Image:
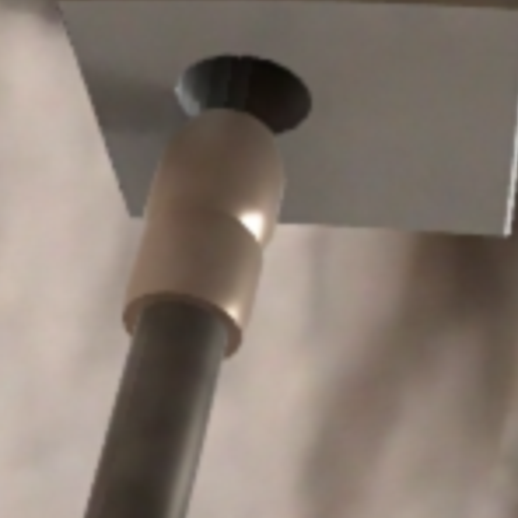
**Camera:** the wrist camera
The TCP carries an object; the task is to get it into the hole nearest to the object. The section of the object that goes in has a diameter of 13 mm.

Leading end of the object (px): (231, 134)
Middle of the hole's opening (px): (243, 97)
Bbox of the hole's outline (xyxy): [176, 54, 311, 137]
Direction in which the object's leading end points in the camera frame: [0.19, -0.87, 0.46]
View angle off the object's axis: 47°
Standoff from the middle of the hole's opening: 1.0 mm
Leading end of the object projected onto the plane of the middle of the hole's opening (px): (232, 127)
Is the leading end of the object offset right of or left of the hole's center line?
Left
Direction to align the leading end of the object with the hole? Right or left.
Right
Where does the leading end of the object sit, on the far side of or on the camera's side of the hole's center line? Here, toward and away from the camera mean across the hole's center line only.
Far side
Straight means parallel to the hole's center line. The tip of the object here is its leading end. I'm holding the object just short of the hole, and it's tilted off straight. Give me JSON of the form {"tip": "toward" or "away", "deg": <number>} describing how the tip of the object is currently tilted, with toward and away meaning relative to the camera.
{"tip": "away", "deg": 7}
